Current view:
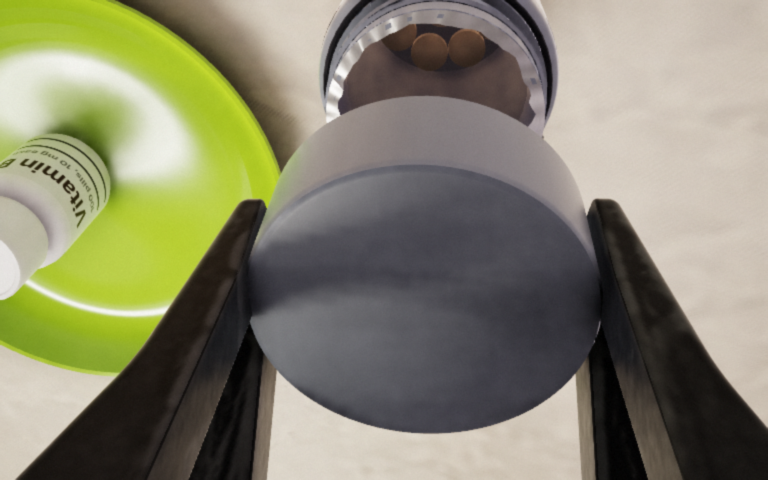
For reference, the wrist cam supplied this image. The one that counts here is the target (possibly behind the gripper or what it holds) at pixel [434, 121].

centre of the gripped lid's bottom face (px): (424, 241)
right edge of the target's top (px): (545, 128)
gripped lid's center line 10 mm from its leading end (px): (422, 281)
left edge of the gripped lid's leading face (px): (269, 230)
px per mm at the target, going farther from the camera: 5.1
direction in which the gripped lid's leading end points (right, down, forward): [0.08, -0.58, 0.81]
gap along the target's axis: 30.4 mm
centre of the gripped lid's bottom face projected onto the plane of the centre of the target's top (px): (431, 159)
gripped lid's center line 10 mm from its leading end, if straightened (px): (422, 276)
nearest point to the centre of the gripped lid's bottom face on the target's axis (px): (428, 196)
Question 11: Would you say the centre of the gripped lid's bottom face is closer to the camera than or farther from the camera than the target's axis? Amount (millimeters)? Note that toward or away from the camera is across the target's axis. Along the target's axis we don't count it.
7.8 mm farther
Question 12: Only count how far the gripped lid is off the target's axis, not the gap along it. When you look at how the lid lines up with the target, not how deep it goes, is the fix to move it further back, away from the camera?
No
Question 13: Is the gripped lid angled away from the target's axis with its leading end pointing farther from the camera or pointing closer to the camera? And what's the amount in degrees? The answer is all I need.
5.0° closer
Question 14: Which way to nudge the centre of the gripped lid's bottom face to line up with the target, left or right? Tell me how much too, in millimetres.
0.0 mm
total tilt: 5.0°
